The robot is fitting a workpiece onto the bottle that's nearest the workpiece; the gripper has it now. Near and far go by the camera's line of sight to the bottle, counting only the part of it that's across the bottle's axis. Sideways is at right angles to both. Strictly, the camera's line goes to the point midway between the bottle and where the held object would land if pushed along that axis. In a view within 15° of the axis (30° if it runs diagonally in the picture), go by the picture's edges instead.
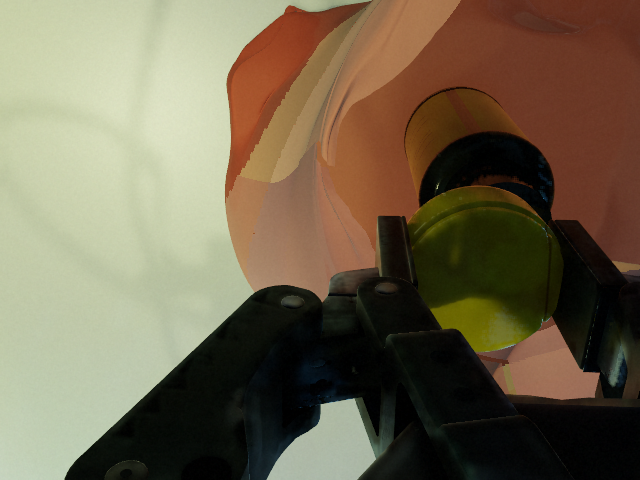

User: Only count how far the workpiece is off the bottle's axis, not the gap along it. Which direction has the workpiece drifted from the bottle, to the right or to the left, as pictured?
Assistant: It has drifted to the left.
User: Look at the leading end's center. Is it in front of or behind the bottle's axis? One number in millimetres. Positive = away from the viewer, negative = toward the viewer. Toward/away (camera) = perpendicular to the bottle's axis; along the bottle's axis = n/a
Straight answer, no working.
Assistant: -19
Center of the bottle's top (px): [502, 227]
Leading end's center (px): [471, 256]
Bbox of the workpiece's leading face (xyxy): [396, 185, 547, 319]
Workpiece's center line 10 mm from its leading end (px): [478, 273]
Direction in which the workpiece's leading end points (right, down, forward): [0.03, -0.42, 0.91]
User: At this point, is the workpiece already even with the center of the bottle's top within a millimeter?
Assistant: No
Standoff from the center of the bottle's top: 44 mm
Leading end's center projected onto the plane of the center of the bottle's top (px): [448, 195]
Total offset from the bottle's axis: 22 mm
